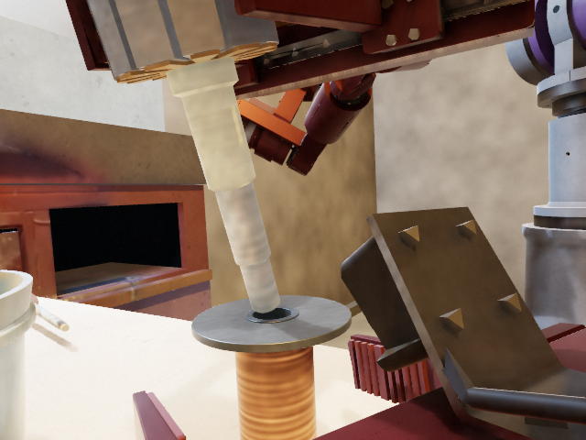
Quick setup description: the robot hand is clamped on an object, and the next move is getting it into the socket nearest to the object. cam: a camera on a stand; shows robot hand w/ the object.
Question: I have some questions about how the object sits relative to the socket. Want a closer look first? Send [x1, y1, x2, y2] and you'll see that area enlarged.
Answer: [190, 180, 350, 340]
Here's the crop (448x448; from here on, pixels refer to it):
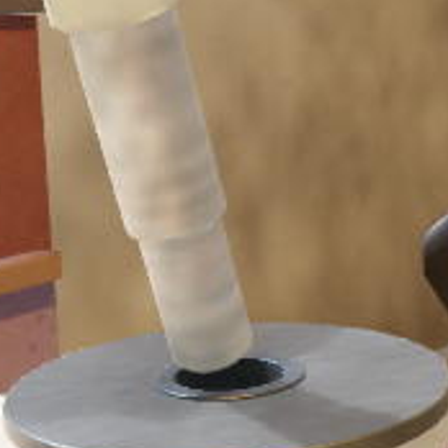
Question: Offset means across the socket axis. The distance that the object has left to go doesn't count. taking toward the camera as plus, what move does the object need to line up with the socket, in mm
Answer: -2.6 mm
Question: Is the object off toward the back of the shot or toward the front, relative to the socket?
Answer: Toward the front
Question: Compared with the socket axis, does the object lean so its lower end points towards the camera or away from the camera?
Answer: away
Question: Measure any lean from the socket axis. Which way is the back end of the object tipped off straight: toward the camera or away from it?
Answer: The back end is tipped toward the camera.
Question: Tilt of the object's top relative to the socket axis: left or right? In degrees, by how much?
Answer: left, 11 degrees
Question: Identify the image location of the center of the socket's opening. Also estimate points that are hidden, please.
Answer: x=229, y=373
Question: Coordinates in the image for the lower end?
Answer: x=214, y=353
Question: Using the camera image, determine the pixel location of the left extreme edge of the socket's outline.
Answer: x=174, y=377
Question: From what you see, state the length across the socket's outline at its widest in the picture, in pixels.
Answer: 109 px
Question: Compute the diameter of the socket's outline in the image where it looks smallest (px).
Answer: 32 px
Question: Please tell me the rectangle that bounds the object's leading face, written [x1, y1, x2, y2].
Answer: [175, 331, 254, 377]
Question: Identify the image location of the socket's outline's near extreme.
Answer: x=231, y=390
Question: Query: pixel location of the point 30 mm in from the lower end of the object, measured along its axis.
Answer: x=152, y=130
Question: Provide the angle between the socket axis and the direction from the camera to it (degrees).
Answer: 74 degrees
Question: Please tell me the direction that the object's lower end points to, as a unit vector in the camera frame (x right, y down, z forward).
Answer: [0.22, 0.92, 0.33]
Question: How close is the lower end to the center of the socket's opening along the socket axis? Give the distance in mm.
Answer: 3.4 mm
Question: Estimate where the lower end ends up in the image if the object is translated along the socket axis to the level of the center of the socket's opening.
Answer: x=216, y=380
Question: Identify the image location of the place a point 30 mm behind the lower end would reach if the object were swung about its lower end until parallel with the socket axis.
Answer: x=202, y=110
